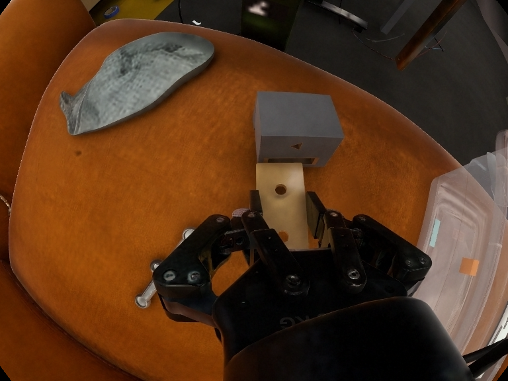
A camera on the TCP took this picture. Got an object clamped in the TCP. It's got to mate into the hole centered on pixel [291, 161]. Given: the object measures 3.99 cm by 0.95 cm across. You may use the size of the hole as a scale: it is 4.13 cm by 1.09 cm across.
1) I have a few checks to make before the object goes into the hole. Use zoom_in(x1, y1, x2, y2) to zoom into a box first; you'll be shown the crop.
zoom_in(230, 140, 350, 260)
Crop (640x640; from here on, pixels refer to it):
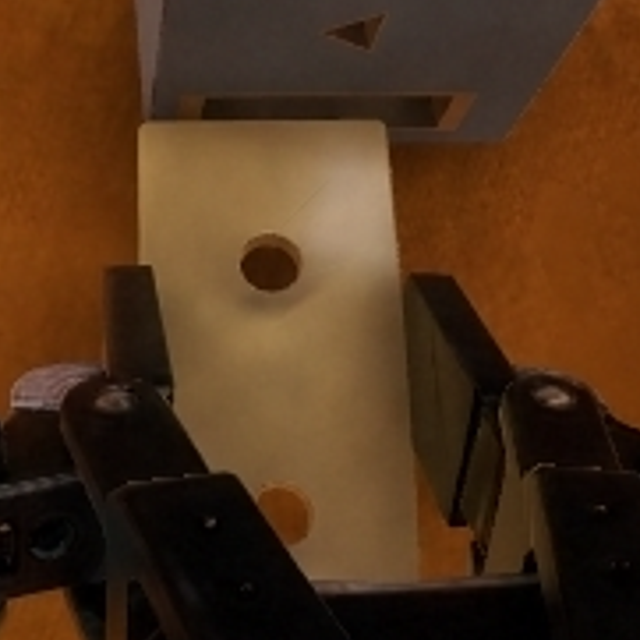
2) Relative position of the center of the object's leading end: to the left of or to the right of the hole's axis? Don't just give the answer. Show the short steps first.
Leading end at (261, 132), hole at (326, 112)
Gap along the axis ≈ 1.6 mm
Pushed straight in, it lands at (260, 124)
Its miss has a component of 67.2 px to the left
Scale that way ≈ 6.09 px/mm
Offset = 67.2 / 6.09 = 11.0 mm
=> Left
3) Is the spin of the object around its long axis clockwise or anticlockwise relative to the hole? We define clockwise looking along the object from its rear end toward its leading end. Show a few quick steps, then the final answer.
Across its leading end, its midline runs from (139, 134) to (381, 131)
Matched to the hole, that would run from (139, 129) to (378, 136)
So it's rolled about 5° anticlockwise
=> Anticlockwise
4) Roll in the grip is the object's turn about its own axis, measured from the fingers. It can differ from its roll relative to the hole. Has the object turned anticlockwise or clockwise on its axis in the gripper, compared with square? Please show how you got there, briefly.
Across its leading end, its midline runs from (139, 134) to (381, 131)
Square in the fingers, that would run from (139, 129) to (378, 137)
So it's rolled about 6° anticlockwise
=> Anticlockwise
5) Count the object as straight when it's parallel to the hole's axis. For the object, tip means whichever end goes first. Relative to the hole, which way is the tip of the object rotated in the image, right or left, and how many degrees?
Right, 3 degrees
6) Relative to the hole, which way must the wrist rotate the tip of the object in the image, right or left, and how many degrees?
Left, 3 degrees
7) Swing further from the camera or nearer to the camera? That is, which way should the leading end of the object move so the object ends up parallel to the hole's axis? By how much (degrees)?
Further, 1°
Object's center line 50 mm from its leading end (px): (274, 434)
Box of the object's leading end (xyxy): [138, 118, 385, 147]
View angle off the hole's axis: 62°
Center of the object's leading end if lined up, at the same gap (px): (327, 121)
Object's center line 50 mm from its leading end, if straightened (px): (293, 432)
